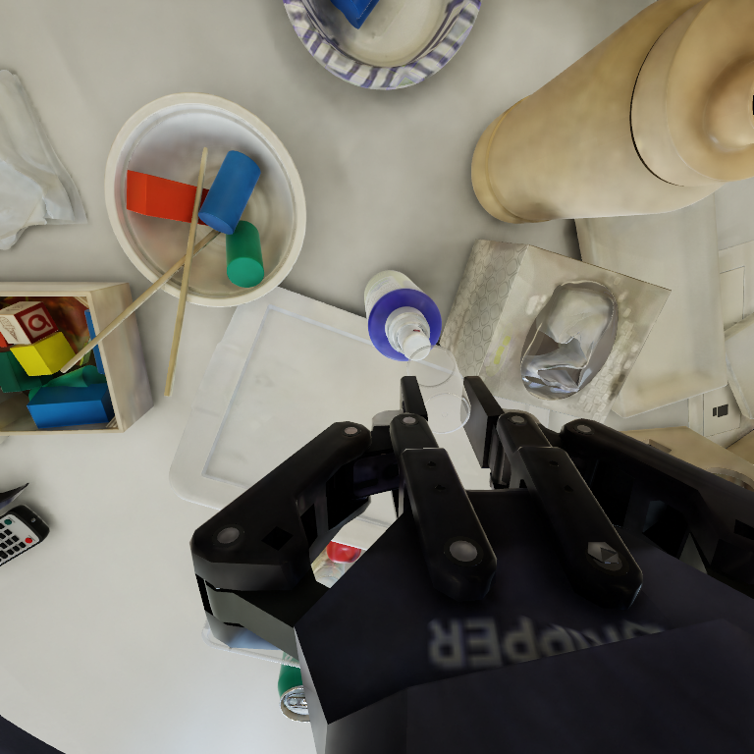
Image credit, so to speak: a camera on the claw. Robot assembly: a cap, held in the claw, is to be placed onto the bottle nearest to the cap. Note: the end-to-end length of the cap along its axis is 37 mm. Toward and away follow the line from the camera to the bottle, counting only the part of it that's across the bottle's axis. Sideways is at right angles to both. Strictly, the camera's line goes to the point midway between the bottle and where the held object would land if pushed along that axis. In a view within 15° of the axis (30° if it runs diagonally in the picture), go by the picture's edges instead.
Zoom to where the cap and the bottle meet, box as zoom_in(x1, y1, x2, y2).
zoom_in(350, 310, 510, 470)
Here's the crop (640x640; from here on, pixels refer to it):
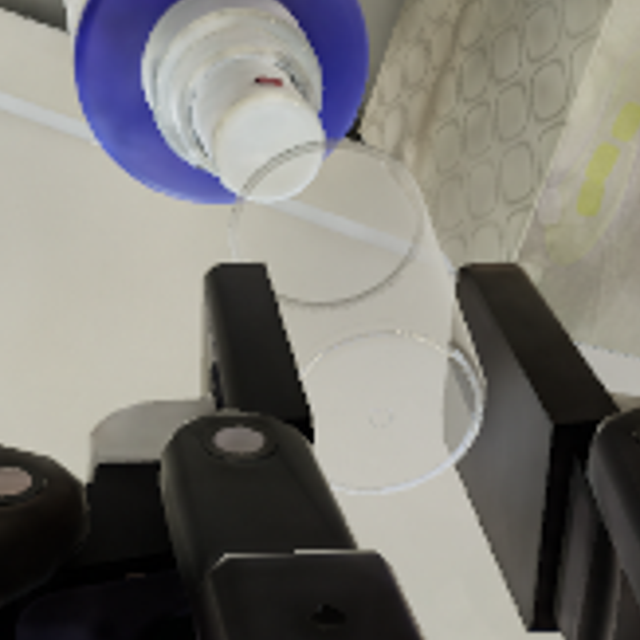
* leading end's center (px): (326, 226)
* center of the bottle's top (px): (268, 149)
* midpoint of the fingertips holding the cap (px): (355, 338)
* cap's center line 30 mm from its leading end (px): (369, 375)
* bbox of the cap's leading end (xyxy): [229, 139, 424, 308]
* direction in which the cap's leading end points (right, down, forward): [-0.03, -0.53, 0.85]
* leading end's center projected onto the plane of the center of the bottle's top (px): (279, 142)

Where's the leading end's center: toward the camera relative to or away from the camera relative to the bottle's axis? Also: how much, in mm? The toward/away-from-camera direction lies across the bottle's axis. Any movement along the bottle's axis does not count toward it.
toward, 0.1 mm

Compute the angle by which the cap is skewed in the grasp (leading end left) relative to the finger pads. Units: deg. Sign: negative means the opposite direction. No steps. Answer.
1

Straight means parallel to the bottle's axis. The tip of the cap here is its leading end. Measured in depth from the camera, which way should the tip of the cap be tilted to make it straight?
Away from the camera

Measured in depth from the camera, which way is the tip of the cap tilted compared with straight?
Toward the camera

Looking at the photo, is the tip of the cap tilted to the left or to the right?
To the right.

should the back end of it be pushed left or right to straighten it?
right
